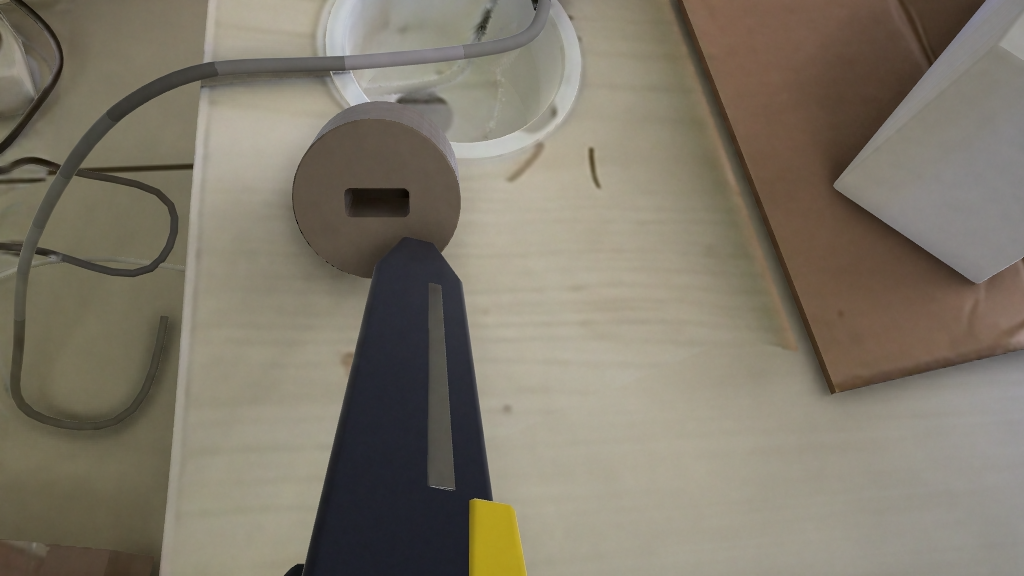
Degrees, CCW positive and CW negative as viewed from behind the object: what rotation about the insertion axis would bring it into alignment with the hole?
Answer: 15°

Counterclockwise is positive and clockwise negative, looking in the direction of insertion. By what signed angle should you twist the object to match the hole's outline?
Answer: +15°

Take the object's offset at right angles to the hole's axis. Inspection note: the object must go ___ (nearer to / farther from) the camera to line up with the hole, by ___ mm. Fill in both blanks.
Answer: Nearer to, 7 mm

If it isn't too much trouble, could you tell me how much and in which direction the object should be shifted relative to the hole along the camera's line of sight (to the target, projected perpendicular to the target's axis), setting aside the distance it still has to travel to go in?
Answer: 7 mm toward the camera

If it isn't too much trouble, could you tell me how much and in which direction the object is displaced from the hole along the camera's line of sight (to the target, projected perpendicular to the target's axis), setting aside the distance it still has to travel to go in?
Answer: 7 mm away from the camera

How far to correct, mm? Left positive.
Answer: 11 mm

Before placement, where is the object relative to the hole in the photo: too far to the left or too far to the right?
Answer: It's too far to the right.

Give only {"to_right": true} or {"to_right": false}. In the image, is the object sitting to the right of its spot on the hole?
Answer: {"to_right": true}
